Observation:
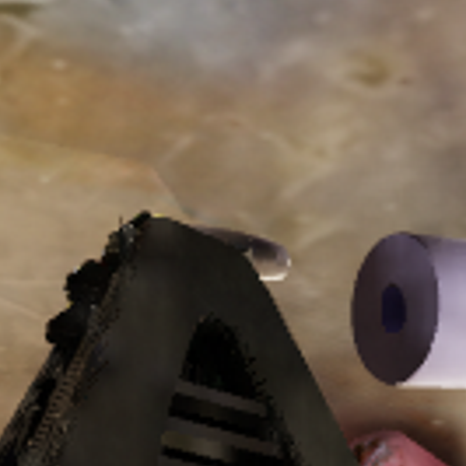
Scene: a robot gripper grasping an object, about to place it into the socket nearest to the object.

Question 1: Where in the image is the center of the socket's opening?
[393, 307]

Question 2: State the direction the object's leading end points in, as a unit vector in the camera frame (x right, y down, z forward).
[0.71, 0.16, 0.69]

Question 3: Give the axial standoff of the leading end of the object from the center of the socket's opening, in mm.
18 mm

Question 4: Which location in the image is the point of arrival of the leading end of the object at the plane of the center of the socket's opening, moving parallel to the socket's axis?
[390, 269]

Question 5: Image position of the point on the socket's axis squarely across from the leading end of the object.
[286, 301]

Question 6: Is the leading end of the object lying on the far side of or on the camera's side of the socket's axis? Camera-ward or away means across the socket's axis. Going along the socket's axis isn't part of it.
far side

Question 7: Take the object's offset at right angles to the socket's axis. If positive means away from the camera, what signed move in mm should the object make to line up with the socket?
-1 mm

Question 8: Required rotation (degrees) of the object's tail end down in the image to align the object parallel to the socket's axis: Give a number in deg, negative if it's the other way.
0

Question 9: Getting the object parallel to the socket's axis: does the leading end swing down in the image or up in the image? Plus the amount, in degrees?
0 degrees

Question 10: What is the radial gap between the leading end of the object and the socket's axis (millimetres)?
6 mm
